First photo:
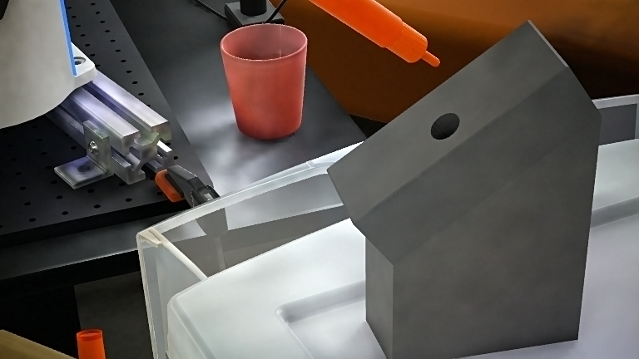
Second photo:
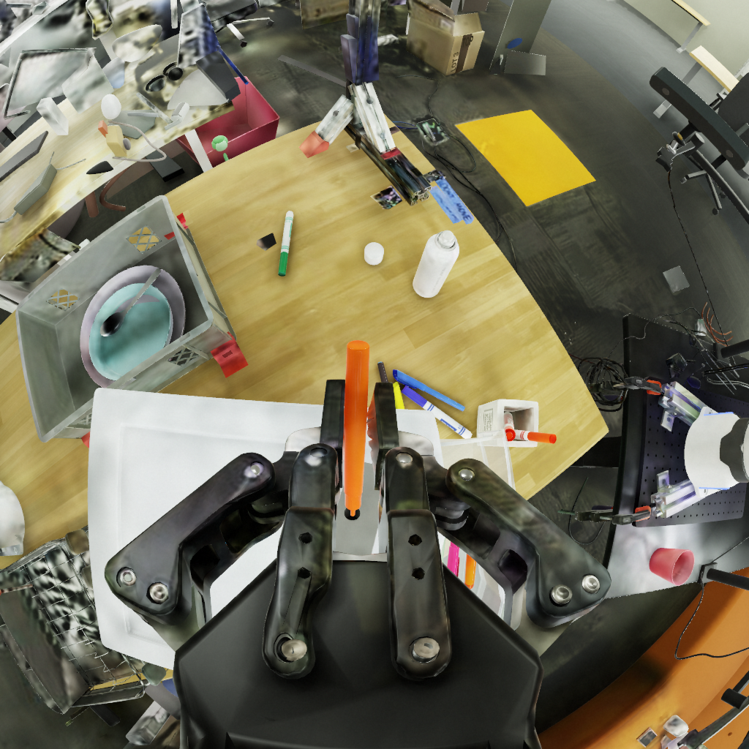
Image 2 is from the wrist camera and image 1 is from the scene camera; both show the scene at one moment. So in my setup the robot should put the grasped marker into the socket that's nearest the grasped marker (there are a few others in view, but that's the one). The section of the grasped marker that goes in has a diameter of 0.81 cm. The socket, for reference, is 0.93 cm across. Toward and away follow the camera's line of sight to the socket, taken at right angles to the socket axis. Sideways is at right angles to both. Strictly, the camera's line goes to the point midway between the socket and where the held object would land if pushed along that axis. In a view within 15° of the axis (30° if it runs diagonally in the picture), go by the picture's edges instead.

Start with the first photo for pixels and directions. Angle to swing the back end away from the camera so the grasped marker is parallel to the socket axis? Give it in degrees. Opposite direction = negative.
+3

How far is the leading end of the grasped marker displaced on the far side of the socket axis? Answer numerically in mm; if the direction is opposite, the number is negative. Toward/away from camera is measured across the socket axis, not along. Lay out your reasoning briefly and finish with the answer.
The first photo: leading end at (438, 64), socket at (445, 126)
The second photo: leading end at (352, 515), socket at (352, 513)
Let g be the gap along the axis, d the offset away from the first photo's camera, and s the offset to the right in the first photo
s ≈ 9.2 mm
In the first photo it looks 14.4 mm out along the axis: 0.75 g + 0.66 d - 0.01 s = 14.4
In the second photo it looks 0.3 mm across the axis (right is positive): 0.99 d - 0.16 s = 0.3
Solving: g = 17.7 mm, d = 1.8 mm
Answer: +1.8

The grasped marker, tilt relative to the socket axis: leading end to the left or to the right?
right
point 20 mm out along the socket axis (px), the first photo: (410, 83)
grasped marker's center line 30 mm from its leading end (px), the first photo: (365, 14)
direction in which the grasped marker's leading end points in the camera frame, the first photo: [0.69, 0.37, 0.62]
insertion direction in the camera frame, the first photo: [0.54, 0.56, 0.63]
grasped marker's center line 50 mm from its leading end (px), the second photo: (354, 445)
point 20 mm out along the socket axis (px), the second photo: (352, 498)
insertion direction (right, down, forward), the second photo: [-0.07, 0.71, 0.70]
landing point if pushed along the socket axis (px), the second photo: (352, 527)
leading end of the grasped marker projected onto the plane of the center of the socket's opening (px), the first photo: (468, 102)
